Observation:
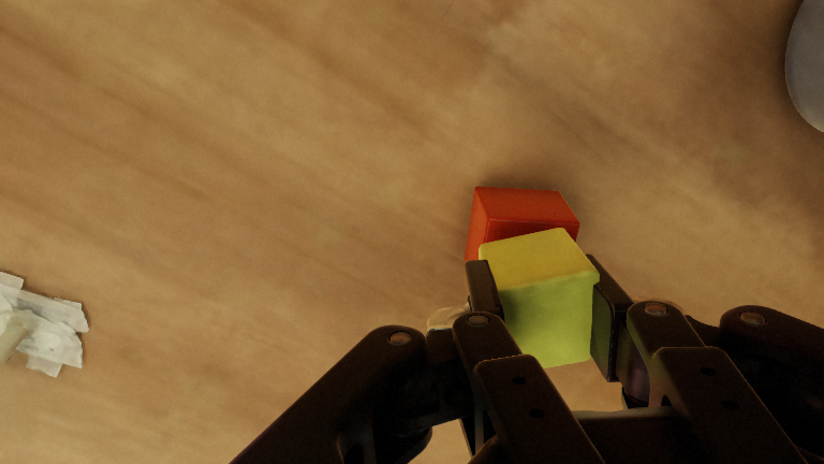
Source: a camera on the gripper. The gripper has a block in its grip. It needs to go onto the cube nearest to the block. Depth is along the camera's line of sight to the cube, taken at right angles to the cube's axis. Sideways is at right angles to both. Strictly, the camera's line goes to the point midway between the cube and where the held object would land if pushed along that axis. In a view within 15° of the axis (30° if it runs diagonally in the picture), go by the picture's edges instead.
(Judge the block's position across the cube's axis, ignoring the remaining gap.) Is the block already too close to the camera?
Yes
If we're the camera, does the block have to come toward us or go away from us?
away from us
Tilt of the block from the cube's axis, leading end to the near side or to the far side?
far side
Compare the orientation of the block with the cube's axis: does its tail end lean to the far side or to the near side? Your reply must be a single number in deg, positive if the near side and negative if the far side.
+7
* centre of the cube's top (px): [526, 261]
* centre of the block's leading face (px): [520, 273]
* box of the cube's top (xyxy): [474, 217, 582, 301]
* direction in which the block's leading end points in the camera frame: [0.00, -0.35, 0.94]
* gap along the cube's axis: 9.6 mm
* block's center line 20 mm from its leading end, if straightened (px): [536, 309]
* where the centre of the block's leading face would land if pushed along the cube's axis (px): [514, 259]
